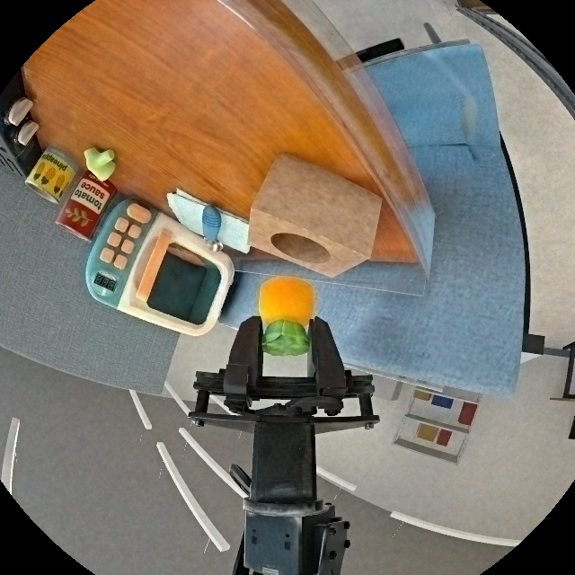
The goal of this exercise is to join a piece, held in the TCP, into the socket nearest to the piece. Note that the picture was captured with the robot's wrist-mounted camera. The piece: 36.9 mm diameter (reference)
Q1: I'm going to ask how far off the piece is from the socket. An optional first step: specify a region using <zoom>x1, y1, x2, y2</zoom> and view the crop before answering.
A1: <zoom>210, 190, 420, 400</zoom>
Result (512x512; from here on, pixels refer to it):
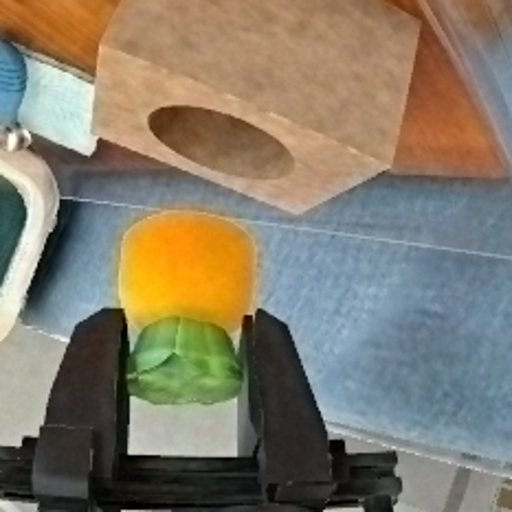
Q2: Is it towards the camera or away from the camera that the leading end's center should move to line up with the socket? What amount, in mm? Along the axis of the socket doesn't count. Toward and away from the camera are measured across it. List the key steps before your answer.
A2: Leading end at (189, 244), socket at (220, 145)
Gap along the axis ≈ 25.8 mm
Pushed straight in, it lands at (218, 162)
Its miss has a component of 16.1 px away from the camera
Scale that way ≈ 1.26 px/mm
Offset = 16.1 / 1.26 = 12.8 mm
=> 12.8 mm towards
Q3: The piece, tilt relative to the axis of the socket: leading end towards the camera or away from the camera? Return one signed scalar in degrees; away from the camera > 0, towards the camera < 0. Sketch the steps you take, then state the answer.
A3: If it were straight, the piece would be seen about 79° from end-on
It's seen about 61° from end-on
Its back end leans 79 - 61 = 18° towards the camera, so its leading end points away from the camera
=> 18
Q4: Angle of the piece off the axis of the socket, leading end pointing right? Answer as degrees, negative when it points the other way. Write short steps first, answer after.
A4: Leading end at (189, 244)
30 mm back along its center line: (183, 346)
If it were straight, that would be at (153, 346)
The difference has a component of 27.4 px right
At about 3.8 px/mm, that's 27.4 / 3.8 = 7.2 mm
Its back end leans asin(7.2 / 30) = 14° that way, so its leading end points left
=> -14
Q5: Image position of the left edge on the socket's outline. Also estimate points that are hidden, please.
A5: (147, 120)
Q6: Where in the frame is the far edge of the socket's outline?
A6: (212, 169)
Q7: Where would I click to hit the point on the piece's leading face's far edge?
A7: (184, 273)
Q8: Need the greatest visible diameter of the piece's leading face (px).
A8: 131
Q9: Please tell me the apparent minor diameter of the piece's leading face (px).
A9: 64
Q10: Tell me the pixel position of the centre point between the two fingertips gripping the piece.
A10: (185, 332)
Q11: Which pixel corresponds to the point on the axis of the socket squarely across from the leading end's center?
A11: (189, 233)
